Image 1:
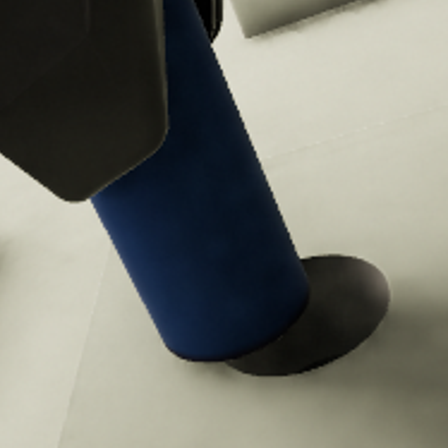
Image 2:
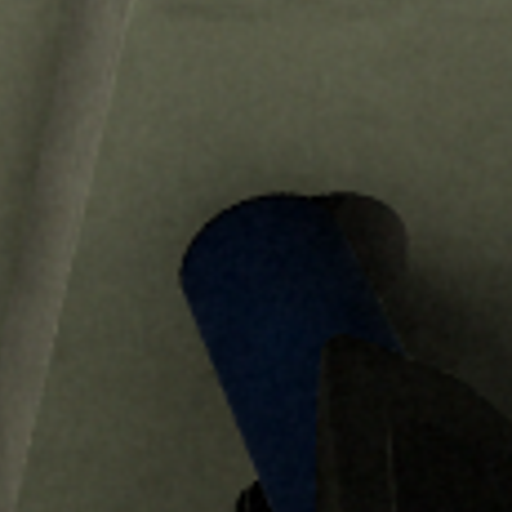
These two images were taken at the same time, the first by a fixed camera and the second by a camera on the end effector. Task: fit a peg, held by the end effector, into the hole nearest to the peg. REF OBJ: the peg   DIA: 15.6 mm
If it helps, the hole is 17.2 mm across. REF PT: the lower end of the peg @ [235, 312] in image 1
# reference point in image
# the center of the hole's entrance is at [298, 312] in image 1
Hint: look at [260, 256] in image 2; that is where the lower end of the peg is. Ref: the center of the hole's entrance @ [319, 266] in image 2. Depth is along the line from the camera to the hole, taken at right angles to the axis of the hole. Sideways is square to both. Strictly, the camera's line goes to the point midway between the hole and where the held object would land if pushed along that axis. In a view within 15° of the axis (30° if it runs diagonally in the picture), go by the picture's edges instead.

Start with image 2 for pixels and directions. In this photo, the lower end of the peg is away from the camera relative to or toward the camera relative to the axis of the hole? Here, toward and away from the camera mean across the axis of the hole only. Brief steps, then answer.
Image 2: leading end at [260, 256], hole at [319, 266]
Image 1: leading end at [235, 312], hole at [298, 312]
Let g be the gap along the axis, d the offset away from image 2's camera, and s the offset to the right in image 2
s ≈ -4.6 mm
In image 2 it looks -3.1 mm out along the axis: 0.72 g + 0.69 d + 0.01 s = -3.1
In image 1 it looks 2.4 mm out along the axis: 0.8 g - 0.58 d + 0.16 s = 2.4
Solving: g = 0.4 mm, d = -4.8 mm
Final answer: Toward

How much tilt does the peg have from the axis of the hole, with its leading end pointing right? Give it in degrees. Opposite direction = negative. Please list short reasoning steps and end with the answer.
Leading end at [260, 256]
10 mm back along its center line: [294, 329]
If it were straight, that would be at [292, 330]
The difference has a component of 1.6 px right
At about 11.38 px/mm, that's 1.6 / 11.38 = 0.1 mm
Its back end leans asin(0.1 / 10) = 1° that way, so its leading end points left
Final answer: -1

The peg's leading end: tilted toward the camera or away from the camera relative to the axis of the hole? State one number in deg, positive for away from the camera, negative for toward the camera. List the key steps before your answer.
If it were straight, the peg would be seen about 45° from end-on
It's seen about 45° from end-on
Its back end leans 45 - 45 = 0°
Final answer: 0

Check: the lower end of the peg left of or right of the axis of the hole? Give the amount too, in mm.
Left, 4.6 mm
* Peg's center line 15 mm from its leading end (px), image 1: [180, 194]
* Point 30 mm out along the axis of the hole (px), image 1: [182, 49]
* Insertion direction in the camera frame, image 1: [0.45, 0.74, 0.50]
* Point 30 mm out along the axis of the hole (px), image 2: [428, 504]
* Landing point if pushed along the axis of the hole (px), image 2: [259, 253]
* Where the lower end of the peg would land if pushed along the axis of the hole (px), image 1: [237, 315]

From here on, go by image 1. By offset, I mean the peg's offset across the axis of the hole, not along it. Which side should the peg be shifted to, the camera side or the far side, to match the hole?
The camera side, 3.6 mm.

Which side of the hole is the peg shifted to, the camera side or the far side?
The far side, 3.6 mm.

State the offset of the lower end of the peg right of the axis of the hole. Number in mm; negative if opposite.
-5.6

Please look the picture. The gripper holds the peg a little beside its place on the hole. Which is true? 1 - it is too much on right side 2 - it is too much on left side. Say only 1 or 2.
2
